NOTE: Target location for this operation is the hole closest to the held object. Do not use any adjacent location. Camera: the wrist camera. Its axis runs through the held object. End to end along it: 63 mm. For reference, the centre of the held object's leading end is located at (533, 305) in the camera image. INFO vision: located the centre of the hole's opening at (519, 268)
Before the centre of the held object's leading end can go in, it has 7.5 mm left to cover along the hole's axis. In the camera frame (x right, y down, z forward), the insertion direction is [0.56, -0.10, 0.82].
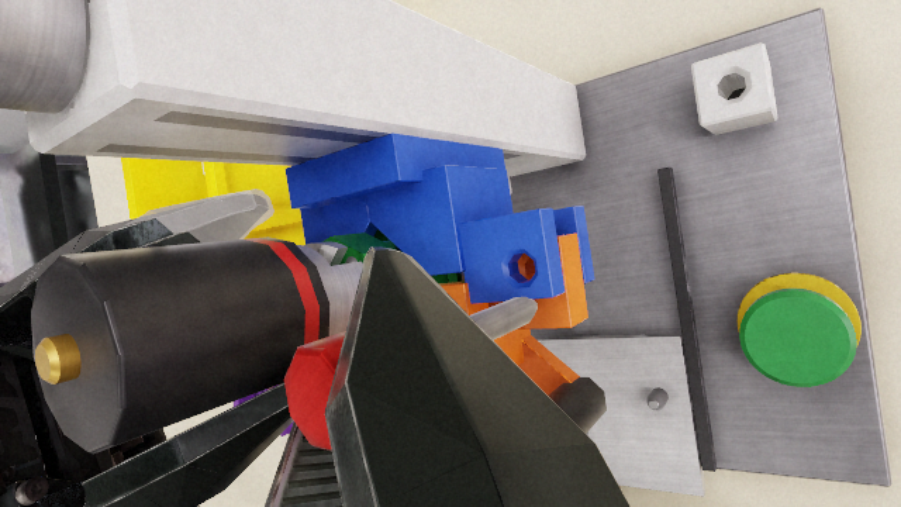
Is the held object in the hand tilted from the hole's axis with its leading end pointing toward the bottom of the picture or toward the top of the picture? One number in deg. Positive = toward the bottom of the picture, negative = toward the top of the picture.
-1

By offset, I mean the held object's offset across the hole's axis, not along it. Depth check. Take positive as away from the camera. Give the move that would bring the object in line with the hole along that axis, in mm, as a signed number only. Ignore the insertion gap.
+4

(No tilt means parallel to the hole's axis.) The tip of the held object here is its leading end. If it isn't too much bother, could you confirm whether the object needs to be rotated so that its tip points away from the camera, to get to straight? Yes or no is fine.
Yes

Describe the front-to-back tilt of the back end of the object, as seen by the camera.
Leaning away from the camera

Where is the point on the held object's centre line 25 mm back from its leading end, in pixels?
(471, 332)

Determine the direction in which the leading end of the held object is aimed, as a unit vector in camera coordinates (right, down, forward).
[0.61, -0.14, 0.78]

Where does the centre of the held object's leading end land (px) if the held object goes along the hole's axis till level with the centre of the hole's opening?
(546, 299)

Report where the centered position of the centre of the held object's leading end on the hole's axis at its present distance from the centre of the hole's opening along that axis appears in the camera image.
(505, 272)

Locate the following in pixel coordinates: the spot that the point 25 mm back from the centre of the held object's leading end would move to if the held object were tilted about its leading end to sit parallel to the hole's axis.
(478, 328)
